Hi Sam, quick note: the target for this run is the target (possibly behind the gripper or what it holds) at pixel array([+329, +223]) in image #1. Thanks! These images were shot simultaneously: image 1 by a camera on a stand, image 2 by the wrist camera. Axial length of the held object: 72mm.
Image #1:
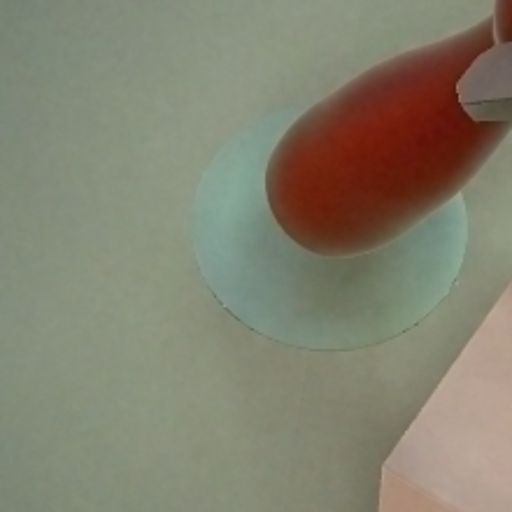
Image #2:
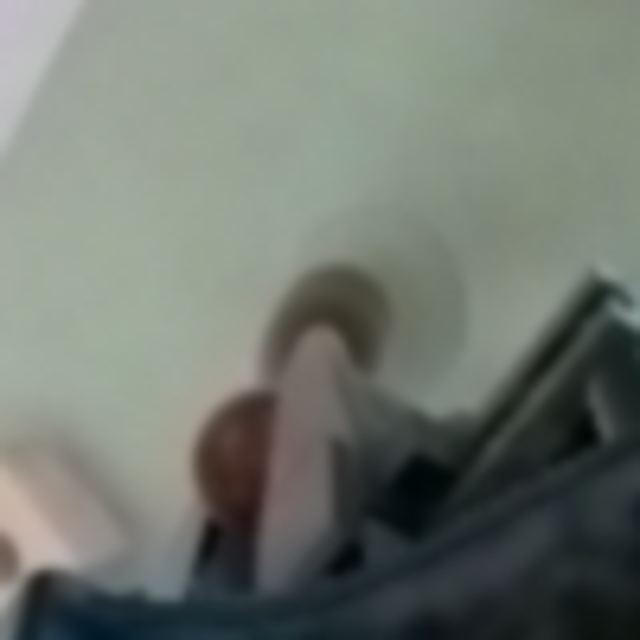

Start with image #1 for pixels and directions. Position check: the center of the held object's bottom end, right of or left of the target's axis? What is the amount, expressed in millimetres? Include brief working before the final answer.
Leading end at [326, 193], target at [329, 223]
Gap along the axis ≈ 8.0 mm
Pushed straight on, it lands at [325, 223]
Its miss has a component of 4.6 px left
Scale that way ≈ 8.15 px/mm
Offset = 4.6 / 8.15 = 0.6 mm
Answer: Left, 0.6 mm

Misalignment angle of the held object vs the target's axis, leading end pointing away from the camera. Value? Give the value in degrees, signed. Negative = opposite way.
6

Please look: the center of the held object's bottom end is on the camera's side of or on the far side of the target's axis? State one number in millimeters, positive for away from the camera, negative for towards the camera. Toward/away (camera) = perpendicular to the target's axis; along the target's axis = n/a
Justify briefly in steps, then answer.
Image #1: leading end at [326, 193], target at [329, 223]
Image #2: leading end at [342, 312], target at [371, 307]
Let g be the gap along the axis, d the offset away from image #1's camera, and s the offset to the right in image #1
s ≈ -0.6 mm
In image #1 it looks 3.7 mm out along the axis: 0.45 g + 0.89 d = 3.7
In image #2 it looks 4.7 mm out along the axis: 0.53 g - 0.31 d - 0.79 s = 4.7
Solving: g = 8.0 mm, d = 0.1 mm
Answer: 0.1
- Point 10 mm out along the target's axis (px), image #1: [331, 186]
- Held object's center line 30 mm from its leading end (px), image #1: [439, 111]
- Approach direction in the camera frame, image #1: [-0.09, 0.44, 0.90]
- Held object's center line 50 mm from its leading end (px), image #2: [285, 424]
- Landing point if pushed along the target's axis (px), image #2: [368, 306]
